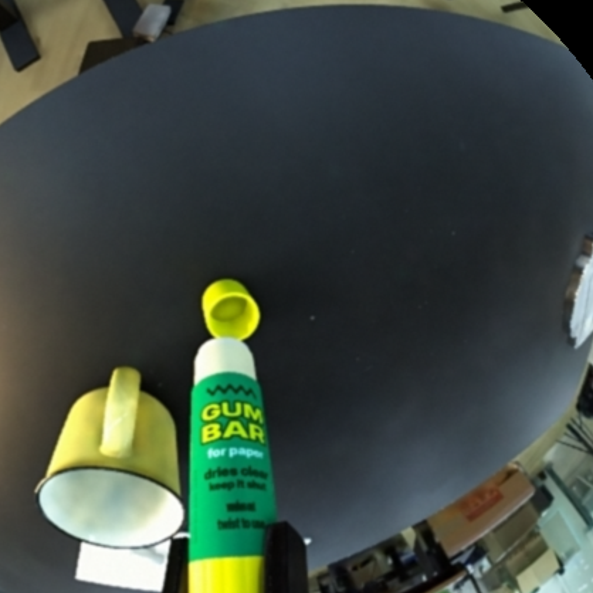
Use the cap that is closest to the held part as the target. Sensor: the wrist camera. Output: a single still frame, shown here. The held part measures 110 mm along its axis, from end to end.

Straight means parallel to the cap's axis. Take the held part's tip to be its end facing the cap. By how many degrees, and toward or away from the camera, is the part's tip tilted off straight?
14 degrees, toward the camera.

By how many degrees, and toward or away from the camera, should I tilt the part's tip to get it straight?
14 degrees, away from the camera.

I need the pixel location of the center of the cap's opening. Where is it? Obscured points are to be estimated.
(233,318)

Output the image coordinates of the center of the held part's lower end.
(223,355)

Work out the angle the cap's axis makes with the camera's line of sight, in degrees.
25°

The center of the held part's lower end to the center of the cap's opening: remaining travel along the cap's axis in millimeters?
35.2 mm

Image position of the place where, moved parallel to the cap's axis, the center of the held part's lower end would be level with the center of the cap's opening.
(215,324)
